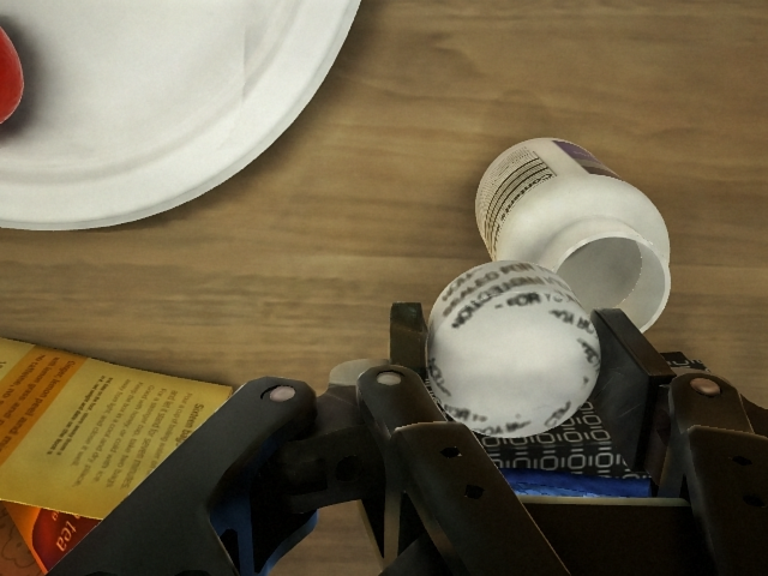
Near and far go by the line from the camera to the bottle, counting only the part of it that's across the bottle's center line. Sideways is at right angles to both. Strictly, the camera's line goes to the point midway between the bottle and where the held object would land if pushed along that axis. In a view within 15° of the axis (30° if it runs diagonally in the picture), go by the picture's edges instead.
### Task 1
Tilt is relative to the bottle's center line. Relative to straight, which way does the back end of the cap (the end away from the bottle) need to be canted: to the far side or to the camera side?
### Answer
Camera side

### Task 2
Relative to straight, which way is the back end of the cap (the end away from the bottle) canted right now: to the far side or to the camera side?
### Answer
Far side

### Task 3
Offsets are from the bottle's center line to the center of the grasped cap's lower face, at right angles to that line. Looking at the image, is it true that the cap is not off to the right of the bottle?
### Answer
Yes

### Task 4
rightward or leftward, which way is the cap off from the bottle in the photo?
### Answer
leftward

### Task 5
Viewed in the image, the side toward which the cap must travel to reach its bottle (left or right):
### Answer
Right
